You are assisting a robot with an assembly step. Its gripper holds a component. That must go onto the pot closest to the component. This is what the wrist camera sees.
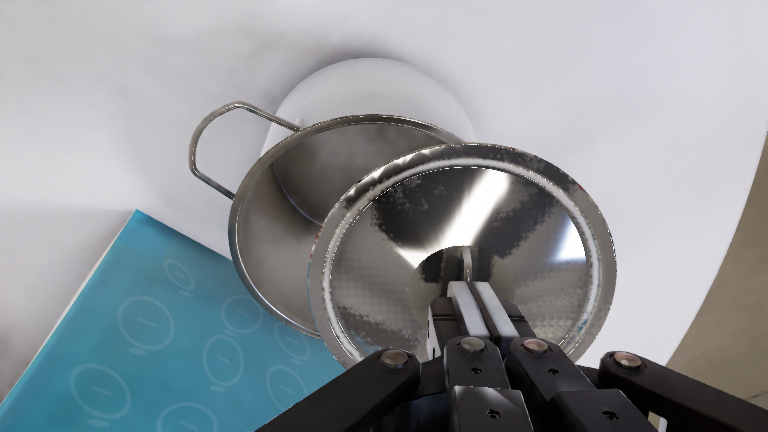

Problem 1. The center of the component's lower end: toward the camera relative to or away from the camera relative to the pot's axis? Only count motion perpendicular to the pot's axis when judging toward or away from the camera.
away

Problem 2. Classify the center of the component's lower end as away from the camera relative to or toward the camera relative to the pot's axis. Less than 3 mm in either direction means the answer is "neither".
away

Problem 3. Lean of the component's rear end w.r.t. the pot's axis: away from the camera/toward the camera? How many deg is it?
toward, 10°

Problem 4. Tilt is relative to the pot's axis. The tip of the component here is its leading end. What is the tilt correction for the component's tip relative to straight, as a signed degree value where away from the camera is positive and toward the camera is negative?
-10°

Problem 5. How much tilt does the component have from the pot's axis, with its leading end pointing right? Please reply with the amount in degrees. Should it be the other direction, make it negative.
+1

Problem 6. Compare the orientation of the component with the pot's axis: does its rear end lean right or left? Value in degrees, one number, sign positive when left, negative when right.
+1

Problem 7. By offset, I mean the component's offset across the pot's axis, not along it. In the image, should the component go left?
Yes

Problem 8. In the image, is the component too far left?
No
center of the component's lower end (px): x=459, y=286
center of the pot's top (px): x=372, y=248
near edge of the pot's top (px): x=349, y=114
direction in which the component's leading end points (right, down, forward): [0.02, -0.39, 0.92]
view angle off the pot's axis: 37°
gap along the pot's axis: 11 mm
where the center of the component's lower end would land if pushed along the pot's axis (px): x=454, y=265
